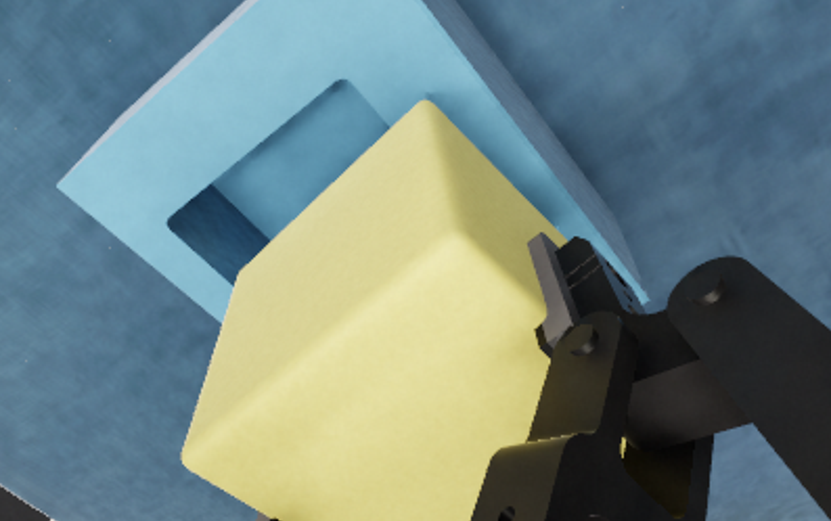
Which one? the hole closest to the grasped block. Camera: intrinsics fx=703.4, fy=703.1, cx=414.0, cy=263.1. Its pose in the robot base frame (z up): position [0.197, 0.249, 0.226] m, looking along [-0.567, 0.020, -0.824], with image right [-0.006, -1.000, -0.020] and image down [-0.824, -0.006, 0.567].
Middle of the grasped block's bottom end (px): (419, 272)
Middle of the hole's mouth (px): (333, 240)
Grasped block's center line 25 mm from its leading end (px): (424, 327)
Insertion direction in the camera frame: [0.02, -0.57, 0.82]
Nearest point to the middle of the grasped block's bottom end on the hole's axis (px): (325, 276)
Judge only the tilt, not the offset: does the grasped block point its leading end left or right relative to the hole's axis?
Left
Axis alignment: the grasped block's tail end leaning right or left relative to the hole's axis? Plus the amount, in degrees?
Right, 3°
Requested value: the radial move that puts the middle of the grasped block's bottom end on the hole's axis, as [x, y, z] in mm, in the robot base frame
[-1.7, 25.7, 0.0]
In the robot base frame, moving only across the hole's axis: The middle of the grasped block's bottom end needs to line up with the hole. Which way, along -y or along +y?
+y
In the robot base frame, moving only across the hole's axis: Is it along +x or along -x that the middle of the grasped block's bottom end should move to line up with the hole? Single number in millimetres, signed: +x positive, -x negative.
-1.7
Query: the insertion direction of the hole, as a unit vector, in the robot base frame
[0.00, 0.00, -1.00]
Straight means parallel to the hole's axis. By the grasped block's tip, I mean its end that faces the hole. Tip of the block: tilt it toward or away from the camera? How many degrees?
Toward, 4°
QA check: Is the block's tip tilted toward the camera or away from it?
The tip is tilted 4° away from the camera.
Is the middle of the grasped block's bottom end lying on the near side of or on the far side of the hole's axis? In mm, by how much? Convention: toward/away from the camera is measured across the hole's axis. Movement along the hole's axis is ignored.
Near side, 5.2 mm
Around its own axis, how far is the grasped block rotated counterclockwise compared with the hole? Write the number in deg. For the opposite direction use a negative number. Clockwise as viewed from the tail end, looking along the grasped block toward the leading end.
+5
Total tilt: 5°
